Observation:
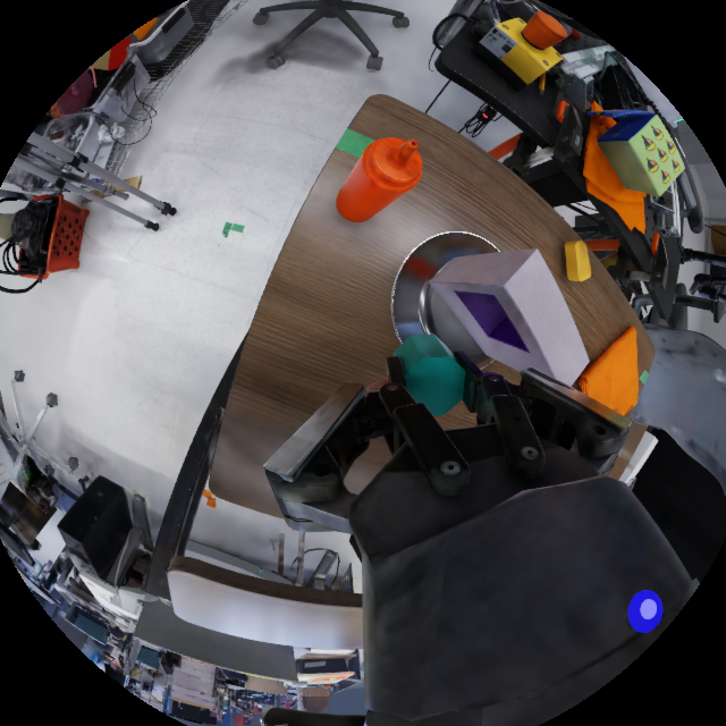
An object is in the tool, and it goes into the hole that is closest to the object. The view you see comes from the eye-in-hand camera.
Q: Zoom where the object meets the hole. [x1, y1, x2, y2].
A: [370, 230, 530, 390]
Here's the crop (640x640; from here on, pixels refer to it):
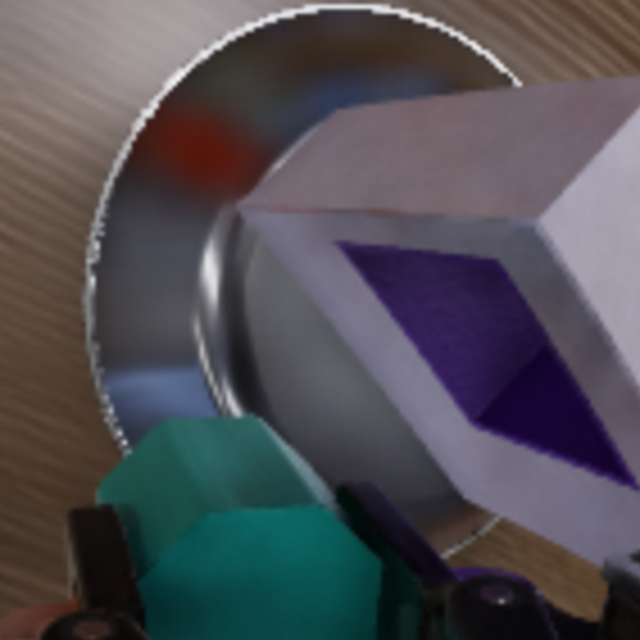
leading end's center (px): (319, 485)
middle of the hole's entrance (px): (483, 357)
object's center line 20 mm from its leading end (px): (225, 576)
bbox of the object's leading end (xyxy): [250, 407, 398, 578]
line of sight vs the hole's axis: 71°
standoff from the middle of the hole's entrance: 33.9 mm
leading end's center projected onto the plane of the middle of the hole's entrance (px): (466, 333)

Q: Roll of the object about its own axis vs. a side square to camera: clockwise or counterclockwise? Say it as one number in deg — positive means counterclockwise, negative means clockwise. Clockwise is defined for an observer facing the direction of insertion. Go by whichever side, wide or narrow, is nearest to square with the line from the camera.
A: -26

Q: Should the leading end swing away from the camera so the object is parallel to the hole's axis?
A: yes

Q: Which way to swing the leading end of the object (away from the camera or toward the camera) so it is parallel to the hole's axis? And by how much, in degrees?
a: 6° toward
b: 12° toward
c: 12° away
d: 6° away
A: c

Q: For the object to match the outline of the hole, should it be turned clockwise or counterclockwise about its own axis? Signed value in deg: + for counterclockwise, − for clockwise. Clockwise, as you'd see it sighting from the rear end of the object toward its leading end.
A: -2

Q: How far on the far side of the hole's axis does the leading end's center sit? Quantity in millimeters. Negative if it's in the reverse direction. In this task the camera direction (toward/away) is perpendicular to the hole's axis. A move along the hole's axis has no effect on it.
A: -2.3
